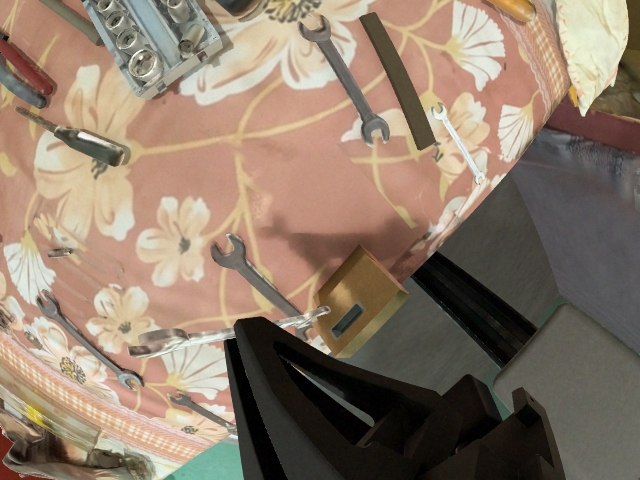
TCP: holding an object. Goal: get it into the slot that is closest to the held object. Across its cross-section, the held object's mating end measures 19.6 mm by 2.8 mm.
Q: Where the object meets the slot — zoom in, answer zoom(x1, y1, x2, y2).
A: zoom(260, 260, 380, 380)
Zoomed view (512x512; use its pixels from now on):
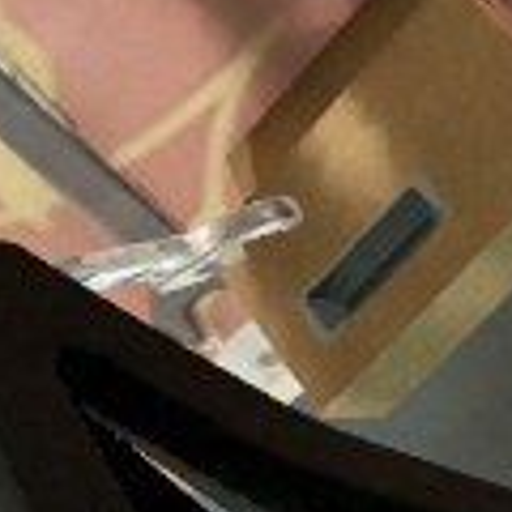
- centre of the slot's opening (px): [371, 260]
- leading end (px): [265, 235]
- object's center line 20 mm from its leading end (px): [171, 255]
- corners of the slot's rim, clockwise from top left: [412, 183], [442, 218], [330, 334], [302, 298]
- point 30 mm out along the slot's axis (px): [250, 232]
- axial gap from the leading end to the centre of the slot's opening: 26 mm
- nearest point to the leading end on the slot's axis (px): [267, 236]
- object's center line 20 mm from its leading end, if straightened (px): [165, 211]
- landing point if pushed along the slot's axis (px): [368, 258]
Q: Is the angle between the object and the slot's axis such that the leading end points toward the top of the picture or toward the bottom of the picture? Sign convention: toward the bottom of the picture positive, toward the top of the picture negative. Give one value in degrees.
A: -13.9
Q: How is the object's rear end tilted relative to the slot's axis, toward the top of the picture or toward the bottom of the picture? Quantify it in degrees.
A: 13.9° down
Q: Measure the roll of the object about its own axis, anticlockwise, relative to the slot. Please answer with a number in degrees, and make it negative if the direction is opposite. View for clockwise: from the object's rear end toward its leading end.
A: -15.8
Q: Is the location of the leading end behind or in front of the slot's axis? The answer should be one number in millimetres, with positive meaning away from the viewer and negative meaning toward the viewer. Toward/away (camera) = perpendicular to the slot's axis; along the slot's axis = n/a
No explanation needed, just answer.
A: 0
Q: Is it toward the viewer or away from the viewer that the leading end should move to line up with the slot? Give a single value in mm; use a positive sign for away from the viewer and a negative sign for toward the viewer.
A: 0
